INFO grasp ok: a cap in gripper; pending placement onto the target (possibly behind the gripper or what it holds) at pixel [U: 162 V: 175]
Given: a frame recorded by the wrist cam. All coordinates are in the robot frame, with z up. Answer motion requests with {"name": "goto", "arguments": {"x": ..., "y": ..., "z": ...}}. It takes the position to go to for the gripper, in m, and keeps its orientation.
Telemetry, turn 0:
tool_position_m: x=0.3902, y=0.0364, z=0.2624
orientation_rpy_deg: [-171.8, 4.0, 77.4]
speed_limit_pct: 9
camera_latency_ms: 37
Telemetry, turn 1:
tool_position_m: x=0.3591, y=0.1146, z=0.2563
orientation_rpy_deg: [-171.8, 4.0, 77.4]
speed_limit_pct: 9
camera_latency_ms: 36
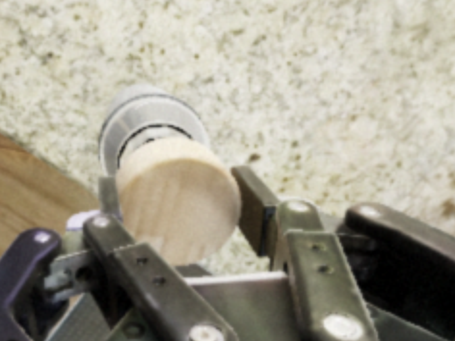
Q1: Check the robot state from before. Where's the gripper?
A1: x=0.3591, y=0.1146, z=0.2563
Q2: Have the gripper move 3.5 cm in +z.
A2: {"name": "goto", "arguments": {"x": 0.3591, "y": 0.1146, "z": 0.2913}}
